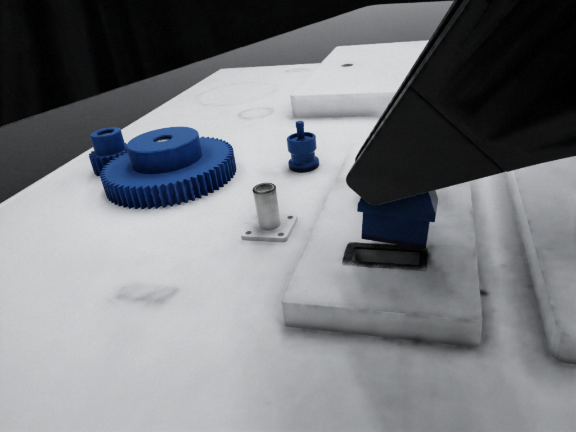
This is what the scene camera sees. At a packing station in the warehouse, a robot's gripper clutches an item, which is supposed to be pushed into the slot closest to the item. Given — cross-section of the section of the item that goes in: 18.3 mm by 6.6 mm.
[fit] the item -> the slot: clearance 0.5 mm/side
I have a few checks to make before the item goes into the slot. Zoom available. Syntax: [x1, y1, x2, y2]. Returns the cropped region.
[310, 150, 480, 320]
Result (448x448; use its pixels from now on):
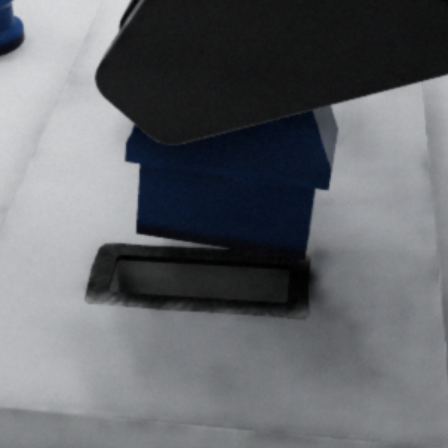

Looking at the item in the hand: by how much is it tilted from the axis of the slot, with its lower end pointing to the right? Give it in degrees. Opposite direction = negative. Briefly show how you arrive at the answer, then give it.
Lower end at x=223, y=231
10 mm back along its center line: x=230, y=152
If it were straight, that would be at x=222, y=151
The difference has a component of 8.5 px to the right
At about 9.54 px/mm, that's 8.5 / 9.54 = 0.9 mm
Its upper end leans asin(0.9 / 10) = 5° that way, so its lower end points to the left
So: -5

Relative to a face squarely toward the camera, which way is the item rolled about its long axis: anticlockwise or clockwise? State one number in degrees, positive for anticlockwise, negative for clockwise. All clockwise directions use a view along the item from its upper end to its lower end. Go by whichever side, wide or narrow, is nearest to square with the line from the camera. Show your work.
Across its lower end, its midline runs from x=141, y=218 to x=307, y=244
Square to the camera, that would run from x=140, y=222 to x=308, y=239
So it's rolled about 5° clockwise
So: -5

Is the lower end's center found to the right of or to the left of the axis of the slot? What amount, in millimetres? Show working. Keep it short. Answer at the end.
Lower end at x=223, y=231, slot at x=198, y=277
Gap along the axis ≈ 4.1 mm
Pushed straight in, it lands at x=223, y=261
Its miss has a component of 24.8 px to the right
Scale that way ≈ 9.13 px/mm
Offset = 24.8 / 9.13 = 2.7 mm
So: 2.7 mm right

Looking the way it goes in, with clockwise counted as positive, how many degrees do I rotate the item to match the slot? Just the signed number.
-3

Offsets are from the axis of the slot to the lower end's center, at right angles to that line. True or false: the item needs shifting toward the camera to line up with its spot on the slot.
True

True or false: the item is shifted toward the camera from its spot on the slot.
False

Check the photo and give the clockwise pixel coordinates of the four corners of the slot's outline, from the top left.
x=117, y=254, x=291, y=263, x=287, y=303, x=106, y=291

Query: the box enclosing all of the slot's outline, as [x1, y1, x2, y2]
[106, 254, 291, 303]

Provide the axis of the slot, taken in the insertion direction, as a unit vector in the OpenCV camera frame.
[0.11, 0.87, 0.48]
